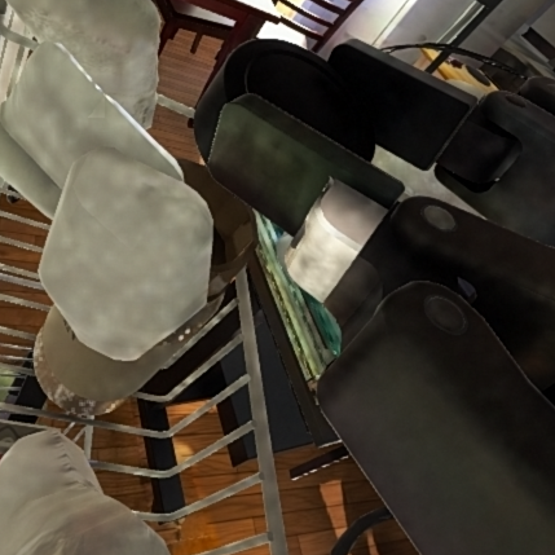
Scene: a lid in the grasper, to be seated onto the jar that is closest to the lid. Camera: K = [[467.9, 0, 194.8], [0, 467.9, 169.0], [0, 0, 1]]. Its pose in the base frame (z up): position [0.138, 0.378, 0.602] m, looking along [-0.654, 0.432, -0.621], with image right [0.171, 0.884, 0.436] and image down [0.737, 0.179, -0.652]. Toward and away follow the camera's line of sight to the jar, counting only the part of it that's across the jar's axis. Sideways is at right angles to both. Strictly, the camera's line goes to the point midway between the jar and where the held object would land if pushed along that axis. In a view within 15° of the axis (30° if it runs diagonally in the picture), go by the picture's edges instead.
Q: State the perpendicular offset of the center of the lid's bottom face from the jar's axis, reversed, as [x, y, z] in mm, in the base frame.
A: [9.9, -12.9, 0.0]
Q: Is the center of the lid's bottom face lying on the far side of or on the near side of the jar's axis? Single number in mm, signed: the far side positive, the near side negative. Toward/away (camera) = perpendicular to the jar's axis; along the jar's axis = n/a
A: 15.8
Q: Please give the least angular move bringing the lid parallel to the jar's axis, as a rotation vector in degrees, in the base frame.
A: [-4, -11, 0]
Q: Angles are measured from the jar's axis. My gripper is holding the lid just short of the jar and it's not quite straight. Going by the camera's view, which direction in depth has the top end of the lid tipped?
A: Toward the camera
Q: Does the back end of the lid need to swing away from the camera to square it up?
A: Yes
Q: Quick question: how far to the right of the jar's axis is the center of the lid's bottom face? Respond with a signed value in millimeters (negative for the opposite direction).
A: 3.9
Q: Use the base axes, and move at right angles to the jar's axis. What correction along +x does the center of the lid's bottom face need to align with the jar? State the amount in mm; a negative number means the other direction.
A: 9.9
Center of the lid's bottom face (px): [265, 144]
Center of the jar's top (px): [199, 210]
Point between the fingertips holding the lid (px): [278, 92]
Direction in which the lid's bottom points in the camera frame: [-0.40, 0.51, 0.76]
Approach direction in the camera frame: [-0.44, 0.65, 0.62]
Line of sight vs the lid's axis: 49°
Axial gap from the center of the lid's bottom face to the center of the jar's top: 20.3 mm
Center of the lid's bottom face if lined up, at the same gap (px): [234, 161]
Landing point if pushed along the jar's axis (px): [230, 190]
